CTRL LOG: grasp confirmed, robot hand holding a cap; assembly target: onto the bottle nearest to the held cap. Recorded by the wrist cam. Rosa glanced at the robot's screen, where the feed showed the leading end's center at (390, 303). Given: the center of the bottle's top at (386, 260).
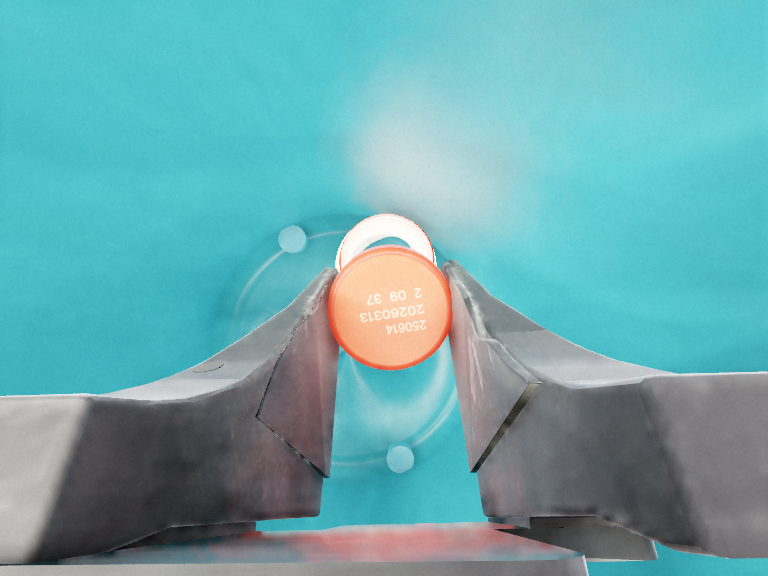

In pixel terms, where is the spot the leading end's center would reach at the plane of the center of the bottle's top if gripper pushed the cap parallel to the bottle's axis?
(389, 301)

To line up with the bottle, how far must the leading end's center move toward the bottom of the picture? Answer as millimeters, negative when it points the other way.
-16.3

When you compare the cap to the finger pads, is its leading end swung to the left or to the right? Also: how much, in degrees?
left, 2°

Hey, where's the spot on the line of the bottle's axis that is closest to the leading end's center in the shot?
(387, 255)

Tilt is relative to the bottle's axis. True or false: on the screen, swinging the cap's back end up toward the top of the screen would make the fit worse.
False

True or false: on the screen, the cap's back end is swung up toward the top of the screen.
False

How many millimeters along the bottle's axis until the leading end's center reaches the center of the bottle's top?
Unclear when looking along the axis: about 15 to 32 mm. A side view would help.

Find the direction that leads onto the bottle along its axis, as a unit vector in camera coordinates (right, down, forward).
[0.00, -0.01, 1.00]

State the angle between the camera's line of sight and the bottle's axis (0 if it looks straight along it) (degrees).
4°

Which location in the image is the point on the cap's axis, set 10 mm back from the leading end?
(390, 310)

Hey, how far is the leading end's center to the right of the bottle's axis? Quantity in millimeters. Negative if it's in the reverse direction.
0.9

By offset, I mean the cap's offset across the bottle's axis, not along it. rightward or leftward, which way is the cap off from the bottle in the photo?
rightward

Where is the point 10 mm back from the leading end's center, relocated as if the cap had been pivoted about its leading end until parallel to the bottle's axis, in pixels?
(390, 305)
